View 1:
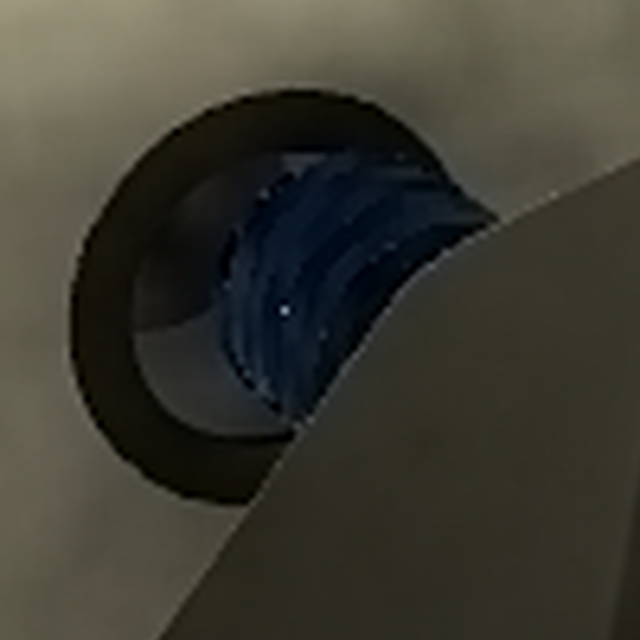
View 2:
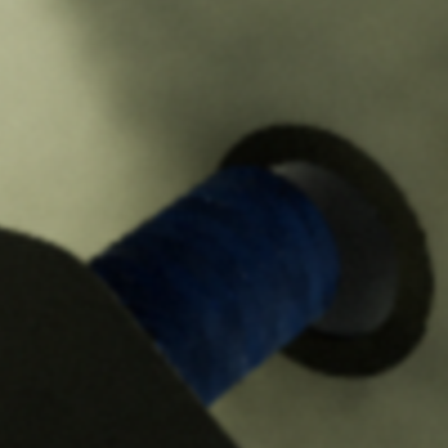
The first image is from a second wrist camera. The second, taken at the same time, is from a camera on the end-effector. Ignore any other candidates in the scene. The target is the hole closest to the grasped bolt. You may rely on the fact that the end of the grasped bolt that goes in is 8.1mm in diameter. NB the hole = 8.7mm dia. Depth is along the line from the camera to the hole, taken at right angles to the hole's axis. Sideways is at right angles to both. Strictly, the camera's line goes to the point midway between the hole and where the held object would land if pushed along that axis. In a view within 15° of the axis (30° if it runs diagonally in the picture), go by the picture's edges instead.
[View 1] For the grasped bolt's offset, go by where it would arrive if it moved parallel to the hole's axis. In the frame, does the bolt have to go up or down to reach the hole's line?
It has to go down in the frame.
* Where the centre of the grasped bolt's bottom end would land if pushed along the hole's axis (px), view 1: (312, 253)
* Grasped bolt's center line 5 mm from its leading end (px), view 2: (205, 290)
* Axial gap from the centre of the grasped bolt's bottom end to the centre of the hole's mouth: 2.2 mm
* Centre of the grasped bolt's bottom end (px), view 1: (341, 277)
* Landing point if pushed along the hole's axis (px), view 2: (291, 225)
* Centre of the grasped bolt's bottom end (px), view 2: (266, 244)
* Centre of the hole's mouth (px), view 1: (274, 299)
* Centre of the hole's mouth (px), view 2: (317, 252)
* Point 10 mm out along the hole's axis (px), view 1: (411, 417)
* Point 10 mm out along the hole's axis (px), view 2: (195, 347)
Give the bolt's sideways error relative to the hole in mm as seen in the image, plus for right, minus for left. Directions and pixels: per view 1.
+1.2 mm
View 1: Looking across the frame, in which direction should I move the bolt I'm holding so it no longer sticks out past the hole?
To the left.
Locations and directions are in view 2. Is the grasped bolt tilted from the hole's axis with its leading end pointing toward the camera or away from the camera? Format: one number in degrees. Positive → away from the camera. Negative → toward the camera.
0.8
